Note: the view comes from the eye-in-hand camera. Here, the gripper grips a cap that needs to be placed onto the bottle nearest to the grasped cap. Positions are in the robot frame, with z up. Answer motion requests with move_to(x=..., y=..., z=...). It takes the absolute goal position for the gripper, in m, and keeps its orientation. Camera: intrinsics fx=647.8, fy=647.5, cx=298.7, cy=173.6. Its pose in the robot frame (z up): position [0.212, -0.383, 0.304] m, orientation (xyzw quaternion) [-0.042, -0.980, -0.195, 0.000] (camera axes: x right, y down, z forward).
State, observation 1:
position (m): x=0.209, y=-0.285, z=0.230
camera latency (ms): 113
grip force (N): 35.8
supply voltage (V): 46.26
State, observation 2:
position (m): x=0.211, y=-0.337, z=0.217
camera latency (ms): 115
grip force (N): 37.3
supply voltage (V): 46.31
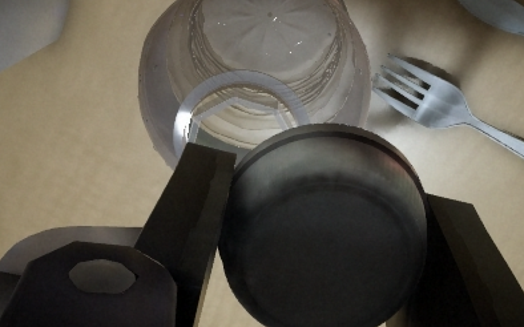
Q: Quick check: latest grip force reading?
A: 37.3 N
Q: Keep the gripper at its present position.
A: move_to(x=0.211, y=-0.337, z=0.217)
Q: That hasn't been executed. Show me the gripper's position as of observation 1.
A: x=0.209, y=-0.285, z=0.230
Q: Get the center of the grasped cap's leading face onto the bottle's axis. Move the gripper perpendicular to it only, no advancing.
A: move_to(x=0.226, y=-0.331, z=0.217)
